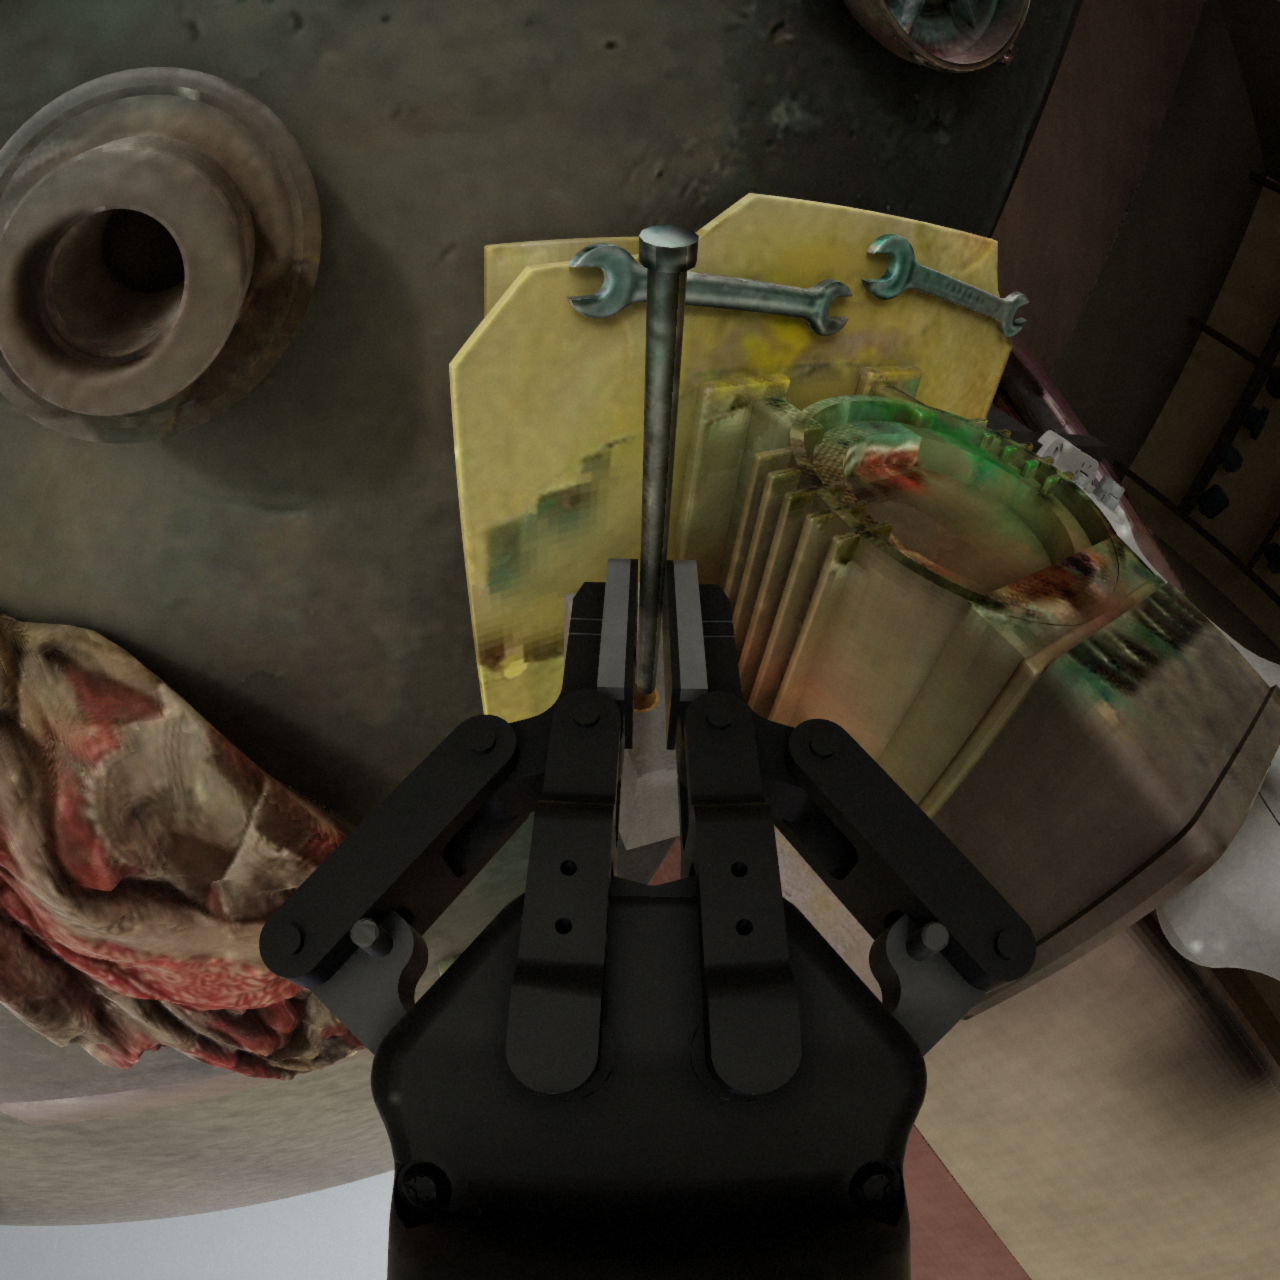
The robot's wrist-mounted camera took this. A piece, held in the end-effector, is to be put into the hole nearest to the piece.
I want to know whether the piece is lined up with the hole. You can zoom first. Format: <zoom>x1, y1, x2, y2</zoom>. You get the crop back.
<zoom>590, 600, 720, 730</zoom>
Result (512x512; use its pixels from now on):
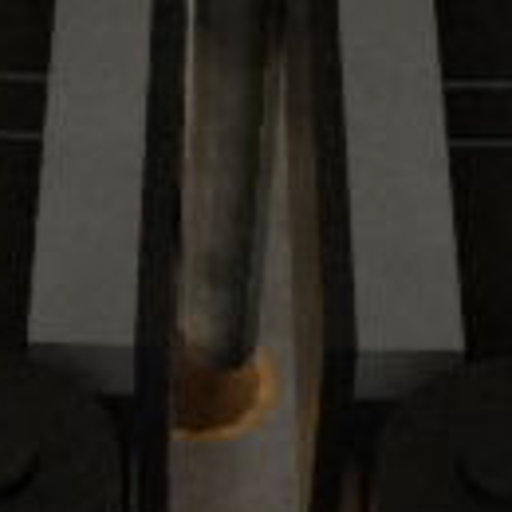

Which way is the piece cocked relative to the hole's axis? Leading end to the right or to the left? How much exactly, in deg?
Right, 2°

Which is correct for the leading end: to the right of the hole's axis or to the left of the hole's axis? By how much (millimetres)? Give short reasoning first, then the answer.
Leading end at (221, 338), hole at (192, 379)
Gap along the axis ≈ 3.0 mm
Pushed straight in, it lands at (218, 363)
Its miss has a component of 22.9 px to the right
Scale that way ≈ 13.07 px/mm
Offset = 22.9 / 13.07 = 1.8 mm
So: Right, 1.8 mm

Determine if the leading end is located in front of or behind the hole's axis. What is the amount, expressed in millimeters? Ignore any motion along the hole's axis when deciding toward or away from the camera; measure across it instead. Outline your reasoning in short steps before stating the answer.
Leading end at (221, 338), hole at (192, 379)
Gap along the axis ≈ 3.0 mm
Pushed straight in, it lands at (218, 363)
Its miss has a component of 18.4 px away from the viewer
Scale that way ≈ 10.0 px/mm
Offset = 18.4 / 10.0 = 1.8 mm
So: Behind, 1.8 mm

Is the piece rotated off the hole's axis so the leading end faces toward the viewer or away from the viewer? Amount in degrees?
Away, 14°

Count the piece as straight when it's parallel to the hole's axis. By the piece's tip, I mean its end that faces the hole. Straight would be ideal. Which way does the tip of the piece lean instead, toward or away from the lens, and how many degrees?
Away from the lens, 14°
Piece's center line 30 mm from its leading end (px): (232, 131)
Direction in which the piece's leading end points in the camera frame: [-0.02, 0.51, 0.86]
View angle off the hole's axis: 40°
